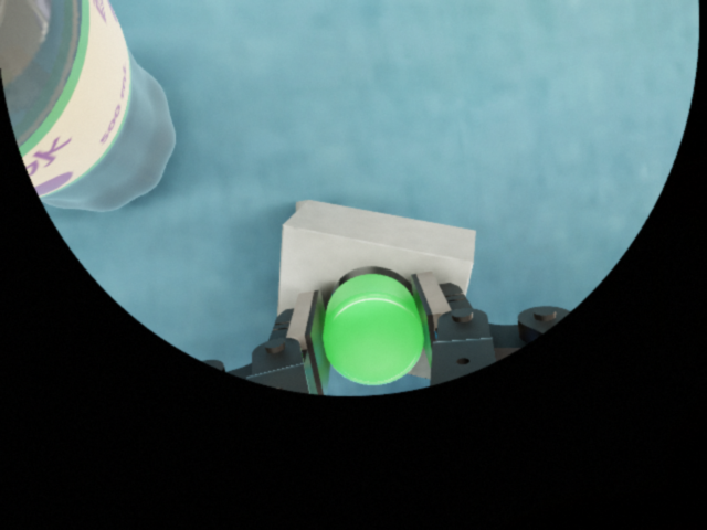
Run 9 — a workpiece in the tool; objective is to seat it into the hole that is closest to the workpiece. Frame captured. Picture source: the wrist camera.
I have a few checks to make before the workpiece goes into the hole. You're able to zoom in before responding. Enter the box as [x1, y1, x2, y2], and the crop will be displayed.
[300, 210, 490, 400]
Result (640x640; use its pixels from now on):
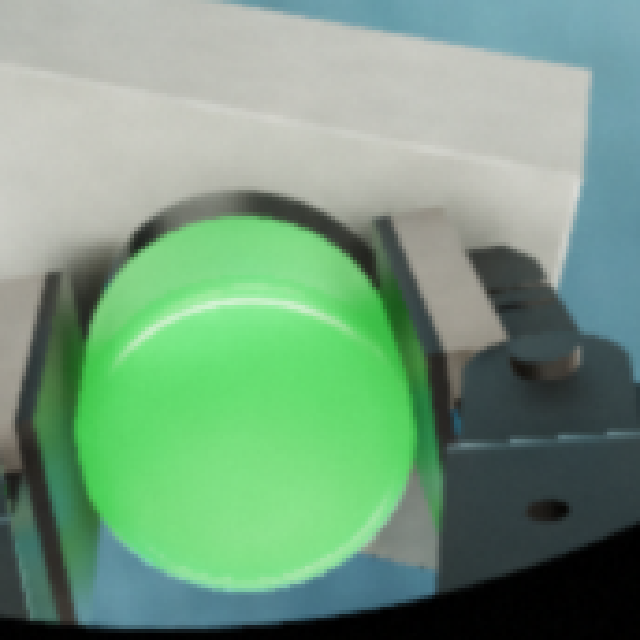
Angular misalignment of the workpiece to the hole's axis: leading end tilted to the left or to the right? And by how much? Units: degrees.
10° left
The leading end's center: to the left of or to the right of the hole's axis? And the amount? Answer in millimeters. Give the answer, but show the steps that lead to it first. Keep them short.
Leading end at (240, 364), hole at (252, 333)
Gap along the axis ≈ 6.7 mm
Pushed straight in, it lands at (253, 332)
Its miss has a component of 0.3 px to the right
Scale that way ≈ 9.79 px/mm
Offset = 0.3 / 9.79 = 0.0 mm
Answer: 0.0 mm
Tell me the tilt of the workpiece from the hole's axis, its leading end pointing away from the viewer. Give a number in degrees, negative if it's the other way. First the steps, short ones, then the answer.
Leading end at (240, 364)
10 mm back along its center line: (243, 404)
If it were straight, that would be at (219, 415)
The difference has a component of 17.4 px toward the viewer
At about 9.0 px/mm, that's 17.4 / 9.0 = 1.9 mm
Its back end leans asin(1.9 / 10) = 11° that way, so its leading end points away from the viewer
Answer: 11
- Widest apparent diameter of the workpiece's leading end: 309 px
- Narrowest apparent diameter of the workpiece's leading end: 286 px
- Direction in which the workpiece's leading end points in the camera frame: [0.01, -0.28, 0.96]
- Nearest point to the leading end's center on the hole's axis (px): (239, 365)
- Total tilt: 15°
